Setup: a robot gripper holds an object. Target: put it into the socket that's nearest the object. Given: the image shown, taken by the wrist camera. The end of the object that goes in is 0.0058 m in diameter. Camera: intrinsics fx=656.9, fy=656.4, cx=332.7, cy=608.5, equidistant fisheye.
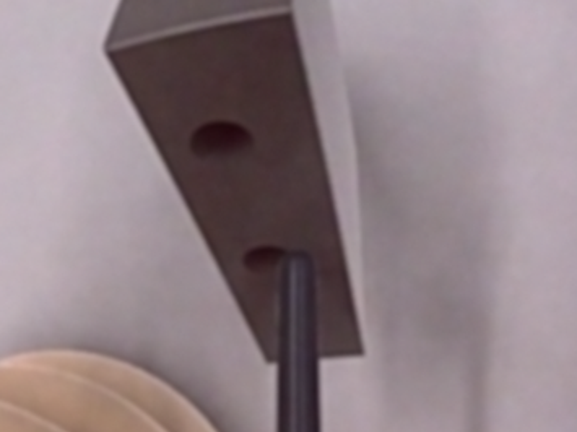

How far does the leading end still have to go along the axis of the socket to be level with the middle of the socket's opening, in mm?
3.4 mm
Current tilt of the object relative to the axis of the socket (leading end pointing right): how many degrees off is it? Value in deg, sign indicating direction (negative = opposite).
-1
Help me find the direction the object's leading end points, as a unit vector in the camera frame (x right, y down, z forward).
[0.00, -0.95, -0.32]
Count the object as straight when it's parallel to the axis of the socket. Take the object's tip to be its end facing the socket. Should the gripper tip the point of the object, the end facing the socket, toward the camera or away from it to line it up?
Away from it
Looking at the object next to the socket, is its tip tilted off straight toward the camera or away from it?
Its tip is tilted off toward the camera.
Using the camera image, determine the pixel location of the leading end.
(297, 250)
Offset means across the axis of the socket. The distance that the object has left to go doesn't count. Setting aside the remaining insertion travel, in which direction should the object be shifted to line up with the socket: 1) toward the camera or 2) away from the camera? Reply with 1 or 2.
2
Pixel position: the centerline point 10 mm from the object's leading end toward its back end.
(298, 334)
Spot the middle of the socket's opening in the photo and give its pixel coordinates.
(268, 260)
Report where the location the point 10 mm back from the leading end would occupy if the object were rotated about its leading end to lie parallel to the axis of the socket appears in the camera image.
(297, 322)
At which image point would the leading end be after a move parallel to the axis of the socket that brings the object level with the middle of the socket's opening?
(297, 229)
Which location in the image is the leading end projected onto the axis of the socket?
(267, 282)
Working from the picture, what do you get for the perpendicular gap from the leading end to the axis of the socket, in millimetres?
7.4
